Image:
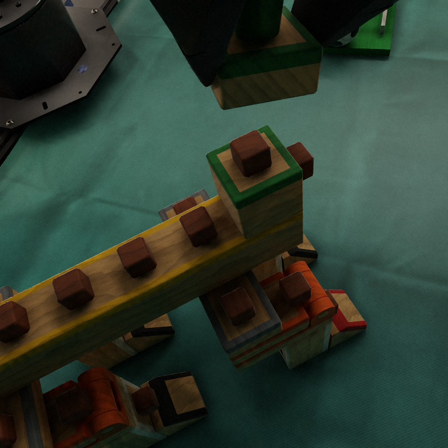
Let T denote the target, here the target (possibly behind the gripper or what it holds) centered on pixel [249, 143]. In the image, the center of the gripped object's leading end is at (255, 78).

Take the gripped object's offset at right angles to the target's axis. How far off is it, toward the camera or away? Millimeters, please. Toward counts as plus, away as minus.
+2 mm
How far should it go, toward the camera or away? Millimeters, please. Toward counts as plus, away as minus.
-2 mm
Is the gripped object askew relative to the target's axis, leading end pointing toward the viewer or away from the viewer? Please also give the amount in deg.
10° toward
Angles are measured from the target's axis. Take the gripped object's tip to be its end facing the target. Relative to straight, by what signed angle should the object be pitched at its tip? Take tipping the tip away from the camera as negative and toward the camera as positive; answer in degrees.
-10°
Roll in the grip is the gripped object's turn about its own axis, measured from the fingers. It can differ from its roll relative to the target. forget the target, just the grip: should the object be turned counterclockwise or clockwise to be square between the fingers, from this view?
counterclockwise
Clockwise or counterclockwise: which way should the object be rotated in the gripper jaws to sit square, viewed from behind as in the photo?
Counterclockwise
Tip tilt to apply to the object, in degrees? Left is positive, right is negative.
-8°
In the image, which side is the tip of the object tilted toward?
Left
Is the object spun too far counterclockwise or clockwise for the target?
Clockwise
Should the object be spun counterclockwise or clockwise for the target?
Counterclockwise
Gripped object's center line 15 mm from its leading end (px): (256, 33)
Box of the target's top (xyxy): [228, 127, 270, 160]
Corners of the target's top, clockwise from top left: (228, 140), (256, 127), (270, 147), (242, 160)
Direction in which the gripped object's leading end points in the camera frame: [0.04, 0.67, 0.75]
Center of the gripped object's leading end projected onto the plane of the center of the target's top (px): (263, 144)
